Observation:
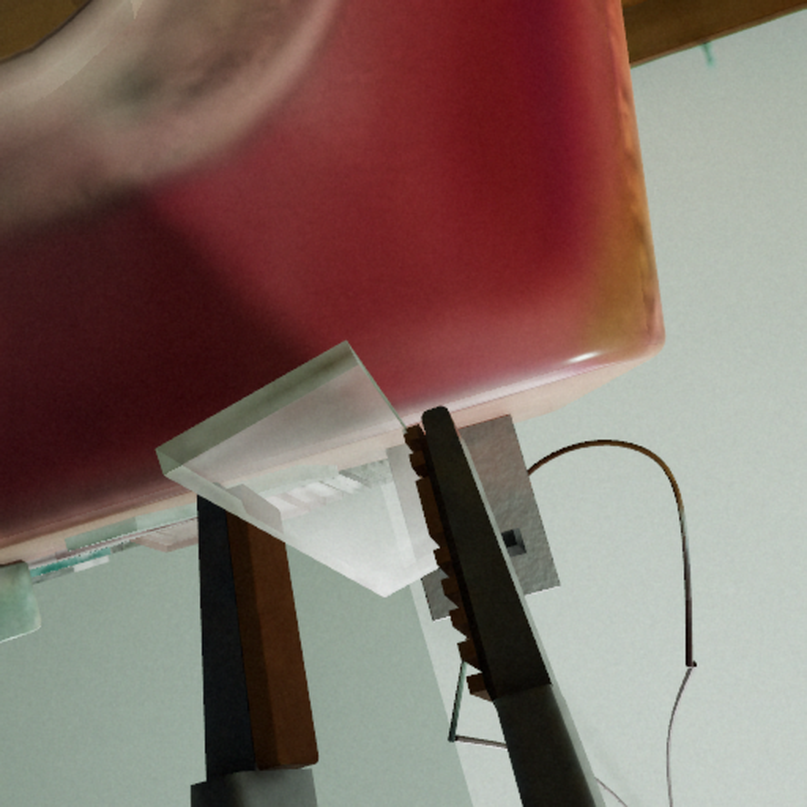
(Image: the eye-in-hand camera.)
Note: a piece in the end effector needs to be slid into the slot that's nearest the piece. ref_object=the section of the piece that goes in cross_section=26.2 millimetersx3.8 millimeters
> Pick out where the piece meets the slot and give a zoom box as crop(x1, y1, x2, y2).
crop(200, 337, 670, 807)
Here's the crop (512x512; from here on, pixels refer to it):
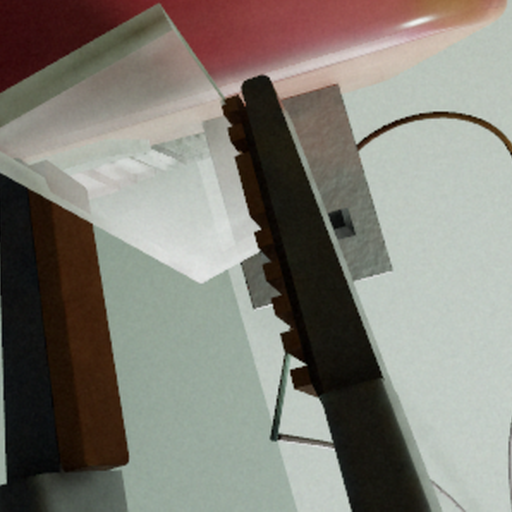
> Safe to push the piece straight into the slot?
No. Swing the piece's back end 13.3° right and 18.2° toward the bottom of the picture, pivoting on its leading end. Turn it 12.9° clockwise, as seen from its back end. Shift the piece 18.1 mm right and 9.1 mm toward the bottom of the picture. Then slide it straight in.
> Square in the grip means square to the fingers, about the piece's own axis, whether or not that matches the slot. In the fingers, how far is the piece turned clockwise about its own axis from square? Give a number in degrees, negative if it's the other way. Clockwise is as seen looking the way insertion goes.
-11.7
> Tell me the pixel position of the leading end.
(251, 245)
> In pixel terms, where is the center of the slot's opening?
(305, 234)
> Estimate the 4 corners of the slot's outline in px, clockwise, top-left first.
(254, 233), (347, 207), (355, 235), (262, 261)
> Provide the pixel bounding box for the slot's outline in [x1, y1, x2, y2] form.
[254, 207, 355, 261]
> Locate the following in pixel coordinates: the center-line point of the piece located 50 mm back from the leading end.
(178, 183)
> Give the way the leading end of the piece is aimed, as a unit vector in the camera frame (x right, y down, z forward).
[0.26, 0.38, 0.89]
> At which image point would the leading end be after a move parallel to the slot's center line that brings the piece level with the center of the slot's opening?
(249, 205)
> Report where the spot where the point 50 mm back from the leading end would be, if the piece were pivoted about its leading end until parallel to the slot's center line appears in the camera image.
(253, 291)
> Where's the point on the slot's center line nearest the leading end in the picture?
(338, 290)
